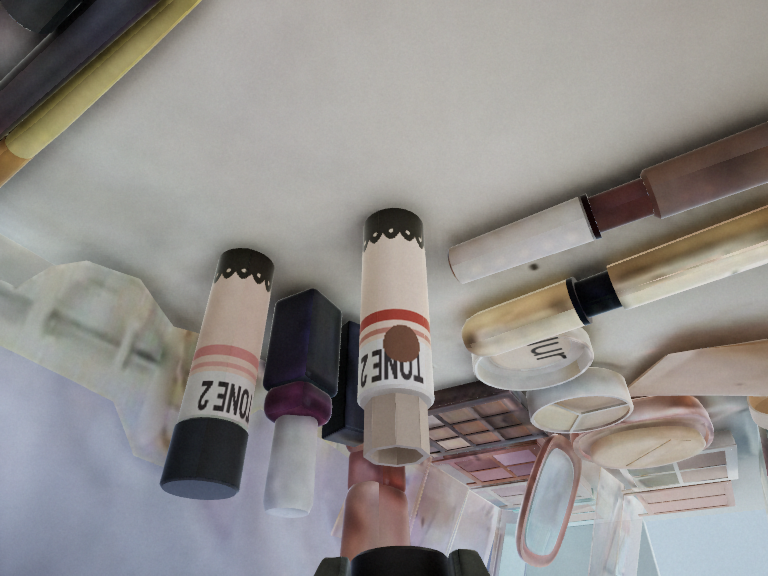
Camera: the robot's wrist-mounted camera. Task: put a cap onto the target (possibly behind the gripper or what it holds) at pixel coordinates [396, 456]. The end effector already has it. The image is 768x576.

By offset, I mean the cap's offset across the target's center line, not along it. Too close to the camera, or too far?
Too close.

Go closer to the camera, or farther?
Farther.

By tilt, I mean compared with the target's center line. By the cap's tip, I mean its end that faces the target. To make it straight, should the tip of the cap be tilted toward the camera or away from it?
The tip should be tilted 6° toward the camera.
